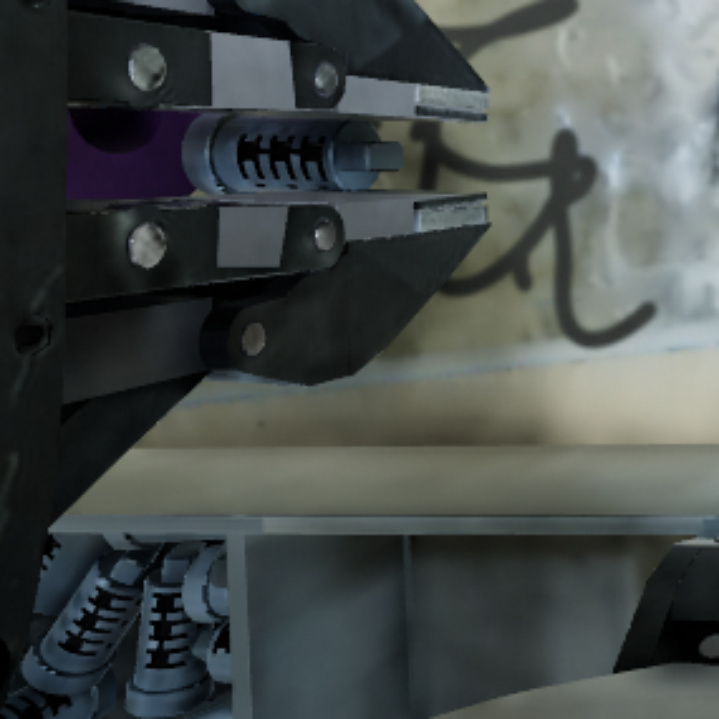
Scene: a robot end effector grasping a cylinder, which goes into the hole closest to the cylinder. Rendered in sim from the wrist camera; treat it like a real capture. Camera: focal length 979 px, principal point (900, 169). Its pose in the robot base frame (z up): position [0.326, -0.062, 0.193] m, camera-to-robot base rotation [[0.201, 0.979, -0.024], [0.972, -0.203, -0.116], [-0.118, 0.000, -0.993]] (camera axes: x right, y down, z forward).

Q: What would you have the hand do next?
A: Swing the cylinder's tail end 2 degrees farther from the camera, pivoting on its leading end. Shift the cylinder 8.1 mm up in the image and 4.2 mm closer to the camera. Then slide it straight in.

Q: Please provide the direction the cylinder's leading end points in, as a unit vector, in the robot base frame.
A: [-0.22, -0.97, -0.04]

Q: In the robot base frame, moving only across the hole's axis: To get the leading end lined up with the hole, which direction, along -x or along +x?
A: -x

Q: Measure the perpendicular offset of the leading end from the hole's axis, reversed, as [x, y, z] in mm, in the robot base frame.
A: [-7.8, 1.9, 4.3]
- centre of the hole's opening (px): (118, 100)
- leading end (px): (218, 152)
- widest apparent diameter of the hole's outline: 107 px
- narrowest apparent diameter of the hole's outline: 96 px
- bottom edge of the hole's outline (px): (118, 154)
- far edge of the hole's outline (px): (164, 103)
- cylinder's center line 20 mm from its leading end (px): (325, 155)
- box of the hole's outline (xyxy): [67, 47, 164, 153]
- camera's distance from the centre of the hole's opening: 20.5 cm
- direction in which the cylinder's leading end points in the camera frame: [-0.99, -0.02, 0.16]
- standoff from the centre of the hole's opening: 14.3 mm
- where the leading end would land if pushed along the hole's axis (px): (140, 150)
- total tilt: 2 degrees
